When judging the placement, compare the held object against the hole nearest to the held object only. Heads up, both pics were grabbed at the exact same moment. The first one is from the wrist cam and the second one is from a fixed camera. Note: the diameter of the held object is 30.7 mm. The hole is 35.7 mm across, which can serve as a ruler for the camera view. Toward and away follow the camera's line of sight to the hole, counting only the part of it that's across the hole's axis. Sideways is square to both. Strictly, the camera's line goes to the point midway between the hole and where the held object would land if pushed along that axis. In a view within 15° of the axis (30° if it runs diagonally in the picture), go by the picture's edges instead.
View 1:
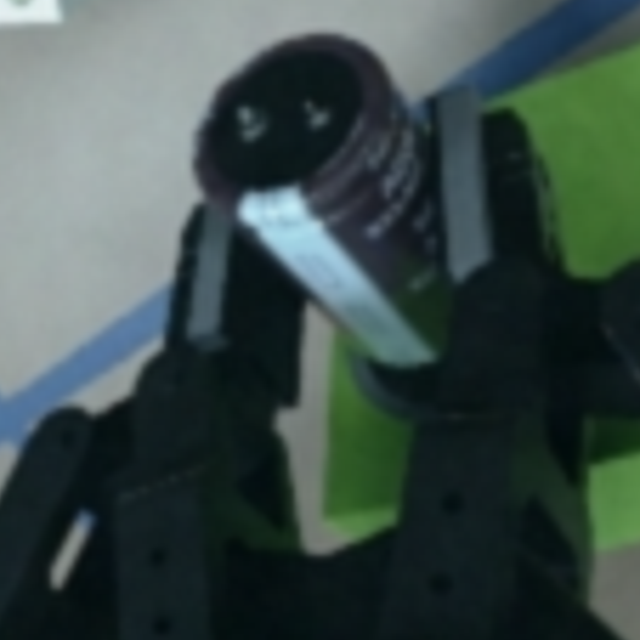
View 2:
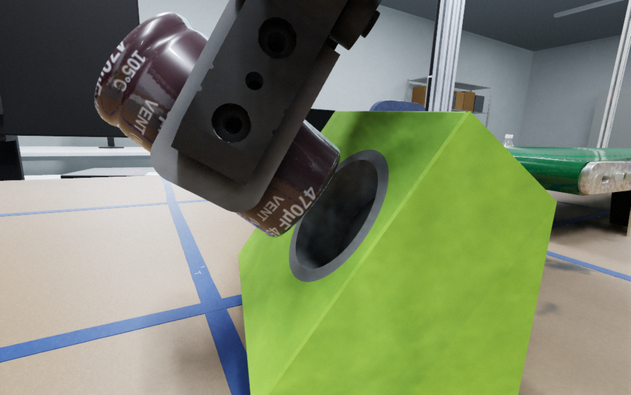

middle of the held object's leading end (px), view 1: [419, 285]
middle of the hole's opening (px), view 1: [448, 311]
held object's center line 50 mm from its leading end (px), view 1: [285, 119]
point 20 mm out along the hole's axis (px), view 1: [390, 255]
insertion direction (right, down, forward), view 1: [0.50, 0.53, 0.68]
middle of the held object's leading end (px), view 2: [306, 193]
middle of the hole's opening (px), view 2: [332, 211]
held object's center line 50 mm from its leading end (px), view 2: [144, 68]
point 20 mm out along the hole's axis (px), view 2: [275, 174]
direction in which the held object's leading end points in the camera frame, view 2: [0.77, 0.60, 0.24]
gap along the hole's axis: 9.9 mm
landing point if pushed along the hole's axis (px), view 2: [332, 211]
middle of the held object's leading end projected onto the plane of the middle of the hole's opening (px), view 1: [447, 312]
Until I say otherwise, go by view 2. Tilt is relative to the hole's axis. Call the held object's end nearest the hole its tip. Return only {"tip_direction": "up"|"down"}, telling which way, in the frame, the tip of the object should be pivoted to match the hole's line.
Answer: {"tip_direction": "up"}
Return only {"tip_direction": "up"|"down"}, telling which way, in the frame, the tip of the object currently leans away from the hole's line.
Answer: {"tip_direction": "down"}
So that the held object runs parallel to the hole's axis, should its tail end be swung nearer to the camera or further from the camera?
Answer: nearer
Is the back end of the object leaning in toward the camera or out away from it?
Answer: away
